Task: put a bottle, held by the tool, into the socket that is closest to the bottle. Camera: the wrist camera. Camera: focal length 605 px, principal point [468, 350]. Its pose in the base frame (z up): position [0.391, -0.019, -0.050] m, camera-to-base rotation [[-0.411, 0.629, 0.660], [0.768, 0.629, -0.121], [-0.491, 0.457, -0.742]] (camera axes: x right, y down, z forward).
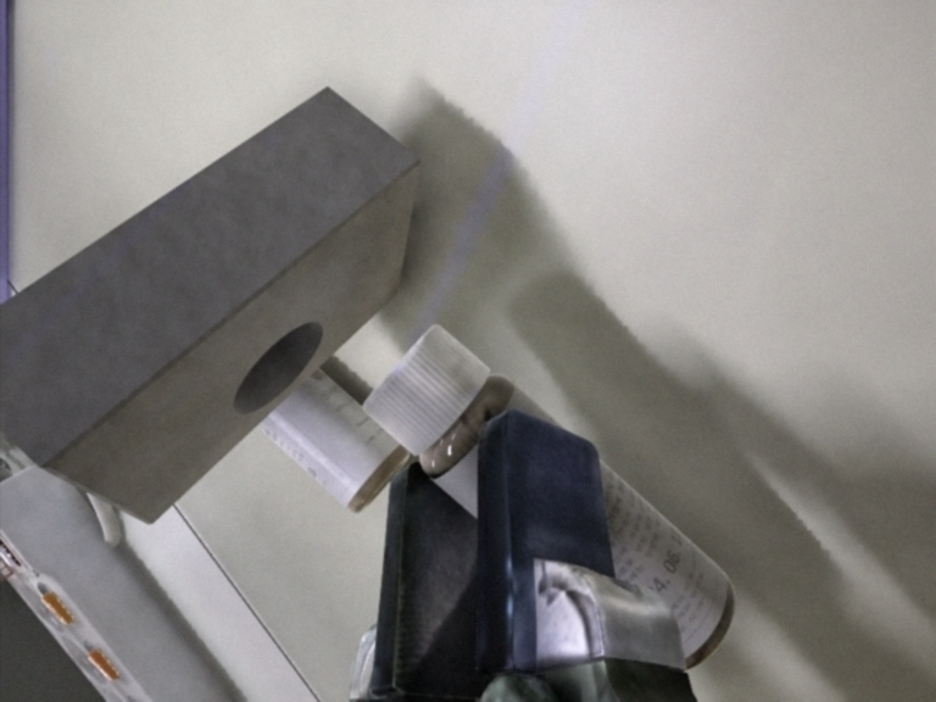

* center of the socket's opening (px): [280, 368]
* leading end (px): [398, 364]
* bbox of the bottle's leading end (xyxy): [360, 322, 435, 407]
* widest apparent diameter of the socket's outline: 122 px
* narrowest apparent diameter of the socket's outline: 40 px
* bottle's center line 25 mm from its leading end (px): [497, 451]
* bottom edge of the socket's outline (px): [238, 414]
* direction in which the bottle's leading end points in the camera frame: [-0.74, -0.66, -0.10]
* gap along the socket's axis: 19.1 mm
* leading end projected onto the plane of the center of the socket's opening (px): [322, 300]
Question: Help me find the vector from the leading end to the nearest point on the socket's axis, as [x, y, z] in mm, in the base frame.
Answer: [16.1, 0.0, 6.3]
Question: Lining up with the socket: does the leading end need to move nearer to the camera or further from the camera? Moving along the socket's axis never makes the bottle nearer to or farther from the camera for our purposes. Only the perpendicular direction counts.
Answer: further
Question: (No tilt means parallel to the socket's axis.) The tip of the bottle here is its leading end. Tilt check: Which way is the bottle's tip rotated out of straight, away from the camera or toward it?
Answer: The tip is rotated 13° toward the camera.
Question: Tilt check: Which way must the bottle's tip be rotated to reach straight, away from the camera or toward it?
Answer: The tip must be rotated 13° away from the camera.
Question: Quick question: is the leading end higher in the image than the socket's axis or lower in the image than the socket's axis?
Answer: higher
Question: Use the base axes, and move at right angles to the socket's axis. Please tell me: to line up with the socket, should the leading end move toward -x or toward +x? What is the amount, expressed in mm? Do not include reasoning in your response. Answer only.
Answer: 16.1 mm +x
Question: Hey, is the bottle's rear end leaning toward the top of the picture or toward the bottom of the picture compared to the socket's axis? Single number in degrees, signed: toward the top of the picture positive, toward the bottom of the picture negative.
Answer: 0
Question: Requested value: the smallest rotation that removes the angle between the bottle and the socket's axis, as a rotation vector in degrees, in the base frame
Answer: [8, 0, 10]
